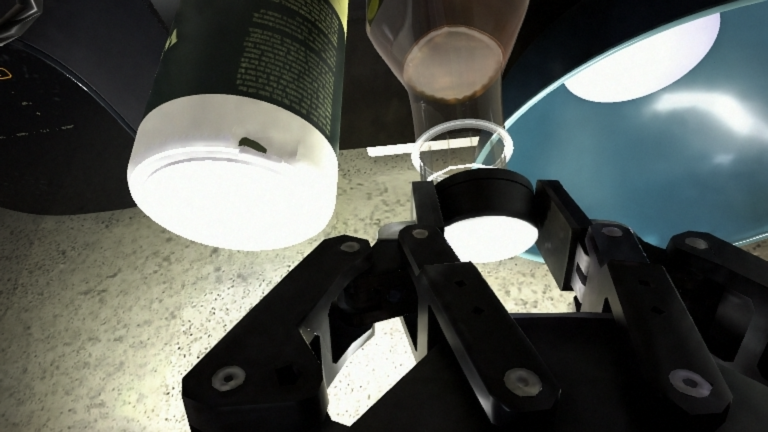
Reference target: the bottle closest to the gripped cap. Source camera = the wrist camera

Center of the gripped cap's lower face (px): (478, 197)
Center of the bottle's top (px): (464, 189)
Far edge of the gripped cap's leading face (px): (480, 223)
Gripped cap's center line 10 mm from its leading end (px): (481, 221)
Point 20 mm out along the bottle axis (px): (469, 237)
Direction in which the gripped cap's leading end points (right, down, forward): [-0.01, -0.86, 0.51]
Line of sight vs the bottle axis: 58 deg
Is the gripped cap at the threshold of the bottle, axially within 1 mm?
No
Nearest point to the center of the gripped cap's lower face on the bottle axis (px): (466, 201)
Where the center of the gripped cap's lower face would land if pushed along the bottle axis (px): (477, 185)
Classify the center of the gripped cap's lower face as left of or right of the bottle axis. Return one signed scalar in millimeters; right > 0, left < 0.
4.6
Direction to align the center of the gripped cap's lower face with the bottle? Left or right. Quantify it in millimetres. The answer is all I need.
4.6 mm left
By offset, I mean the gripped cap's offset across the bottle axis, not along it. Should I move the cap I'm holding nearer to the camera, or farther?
I should move it farther.
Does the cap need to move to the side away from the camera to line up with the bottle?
Yes
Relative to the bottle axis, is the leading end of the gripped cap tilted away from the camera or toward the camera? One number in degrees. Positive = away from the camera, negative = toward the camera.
1
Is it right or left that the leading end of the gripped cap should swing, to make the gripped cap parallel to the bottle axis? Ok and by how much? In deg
1 deg right
